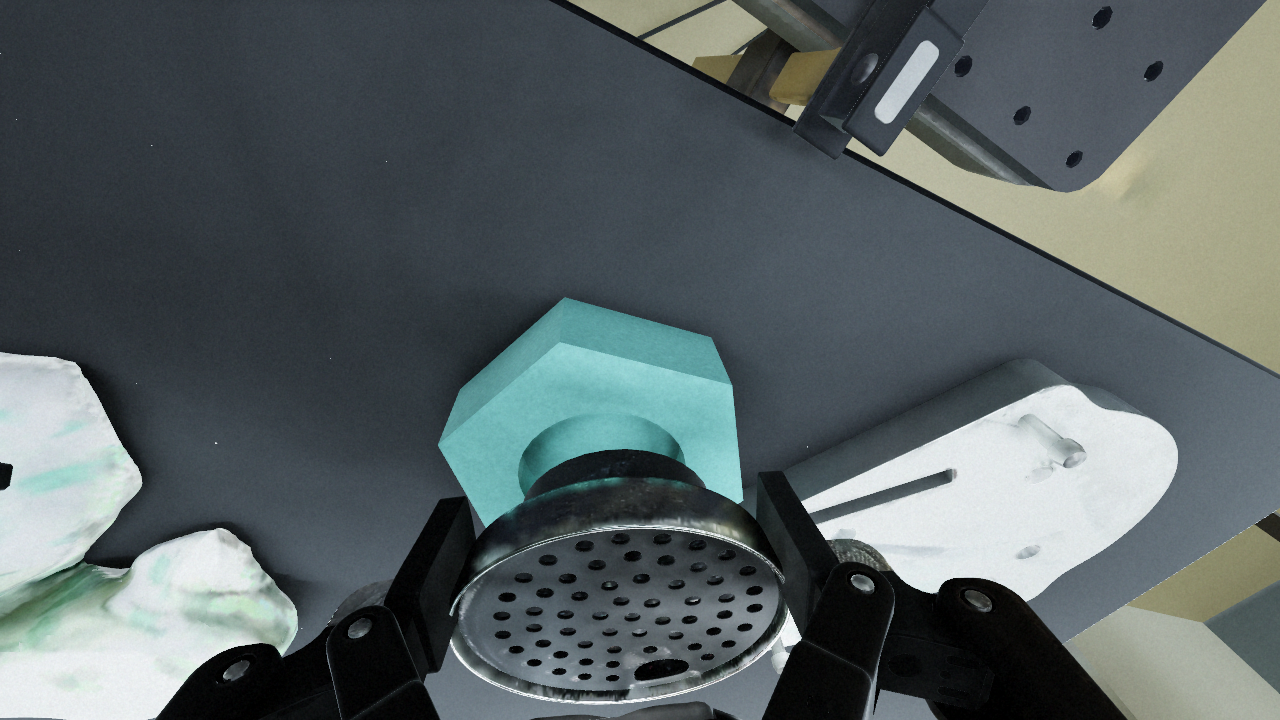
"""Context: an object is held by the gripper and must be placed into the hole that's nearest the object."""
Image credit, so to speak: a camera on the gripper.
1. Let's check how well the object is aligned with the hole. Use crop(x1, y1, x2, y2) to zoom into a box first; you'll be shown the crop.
crop(470, 210, 940, 680)
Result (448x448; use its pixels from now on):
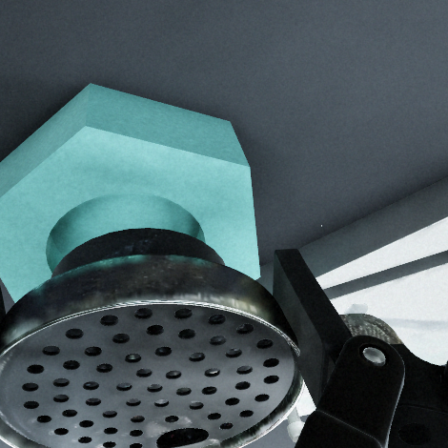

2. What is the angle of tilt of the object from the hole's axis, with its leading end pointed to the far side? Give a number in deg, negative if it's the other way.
-1.4

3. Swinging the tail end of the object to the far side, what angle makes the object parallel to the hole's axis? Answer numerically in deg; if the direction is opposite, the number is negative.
-1.4

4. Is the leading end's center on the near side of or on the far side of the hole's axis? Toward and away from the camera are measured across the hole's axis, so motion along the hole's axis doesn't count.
Near side

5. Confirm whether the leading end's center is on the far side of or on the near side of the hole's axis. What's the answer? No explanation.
Near side

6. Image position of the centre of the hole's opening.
(127,253)

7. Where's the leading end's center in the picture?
(140,291)

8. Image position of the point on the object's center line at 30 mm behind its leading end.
(145,377)

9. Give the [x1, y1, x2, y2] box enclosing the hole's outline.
[45, 192, 205, 304]

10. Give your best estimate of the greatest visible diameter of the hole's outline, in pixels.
160 px

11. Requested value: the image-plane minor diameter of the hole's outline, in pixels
112 px

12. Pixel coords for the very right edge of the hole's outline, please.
(205,249)

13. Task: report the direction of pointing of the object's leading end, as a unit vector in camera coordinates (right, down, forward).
[-0.09, -0.56, 0.83]

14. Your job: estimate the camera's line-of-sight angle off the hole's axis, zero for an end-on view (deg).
46.3°

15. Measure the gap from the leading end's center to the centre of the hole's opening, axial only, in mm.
32 mm

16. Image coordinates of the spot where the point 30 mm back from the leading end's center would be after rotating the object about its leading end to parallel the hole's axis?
(145,376)

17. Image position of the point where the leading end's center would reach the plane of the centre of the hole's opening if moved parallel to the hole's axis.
(136,227)
